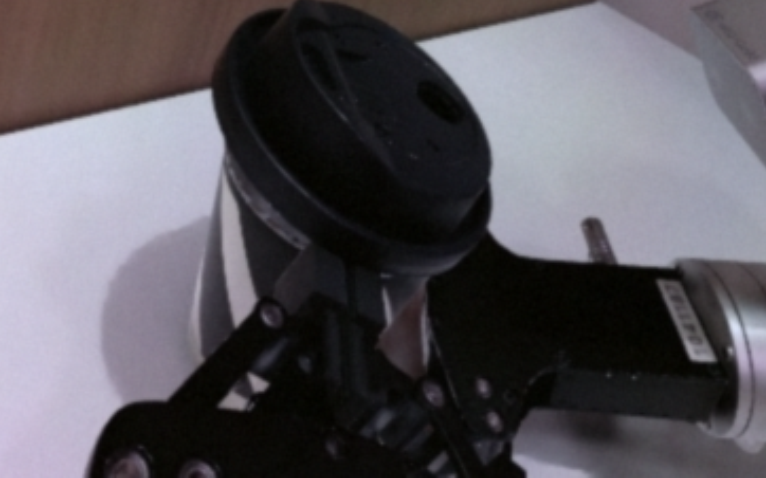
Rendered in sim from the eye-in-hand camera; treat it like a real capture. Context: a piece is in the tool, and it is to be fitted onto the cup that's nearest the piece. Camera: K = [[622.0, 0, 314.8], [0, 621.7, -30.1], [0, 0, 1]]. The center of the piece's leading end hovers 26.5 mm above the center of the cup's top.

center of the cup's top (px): (348,162)
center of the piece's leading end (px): (349,132)
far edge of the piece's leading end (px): (380,68)
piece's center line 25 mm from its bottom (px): (396,73)
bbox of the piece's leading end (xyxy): [211, 26, 474, 278]
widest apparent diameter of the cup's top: 265 px
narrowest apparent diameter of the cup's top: 160 px
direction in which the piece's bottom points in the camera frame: [-0.51, 0.76, 0.40]
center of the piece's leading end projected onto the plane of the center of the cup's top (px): (318,198)

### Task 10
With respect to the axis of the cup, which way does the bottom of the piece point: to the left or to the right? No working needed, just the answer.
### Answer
left

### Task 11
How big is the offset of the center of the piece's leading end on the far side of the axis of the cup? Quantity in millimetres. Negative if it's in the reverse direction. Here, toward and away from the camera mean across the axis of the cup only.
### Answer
-23.2

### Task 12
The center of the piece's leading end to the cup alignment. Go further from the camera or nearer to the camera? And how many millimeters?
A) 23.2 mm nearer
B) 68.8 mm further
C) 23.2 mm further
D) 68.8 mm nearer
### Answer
C
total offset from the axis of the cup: 23.5 mm
